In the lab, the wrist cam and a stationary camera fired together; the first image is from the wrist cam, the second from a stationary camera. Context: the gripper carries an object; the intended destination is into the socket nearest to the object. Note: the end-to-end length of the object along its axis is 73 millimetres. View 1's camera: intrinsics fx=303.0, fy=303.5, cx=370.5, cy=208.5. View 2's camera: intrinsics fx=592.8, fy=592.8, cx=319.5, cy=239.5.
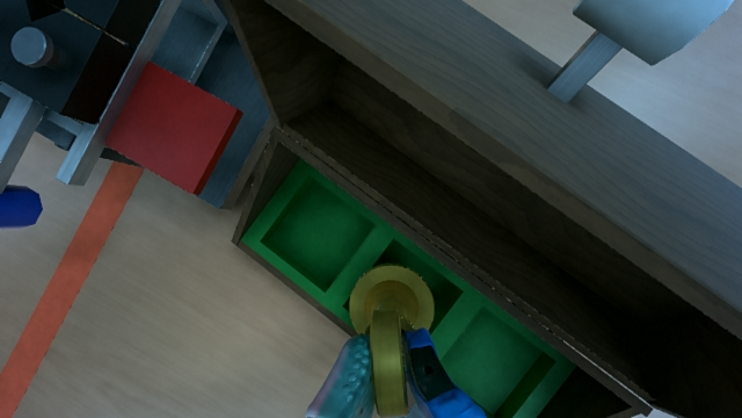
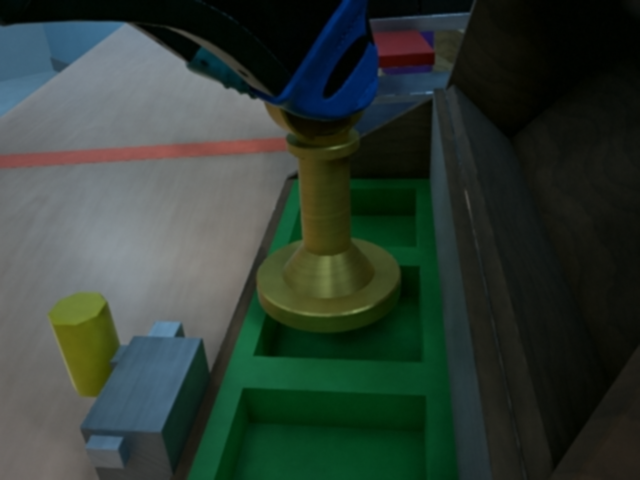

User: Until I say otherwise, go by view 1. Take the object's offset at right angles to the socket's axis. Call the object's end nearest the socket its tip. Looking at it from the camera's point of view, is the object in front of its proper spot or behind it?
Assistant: behind
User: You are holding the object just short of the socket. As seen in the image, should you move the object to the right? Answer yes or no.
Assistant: Yes
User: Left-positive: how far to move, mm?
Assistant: -5 mm
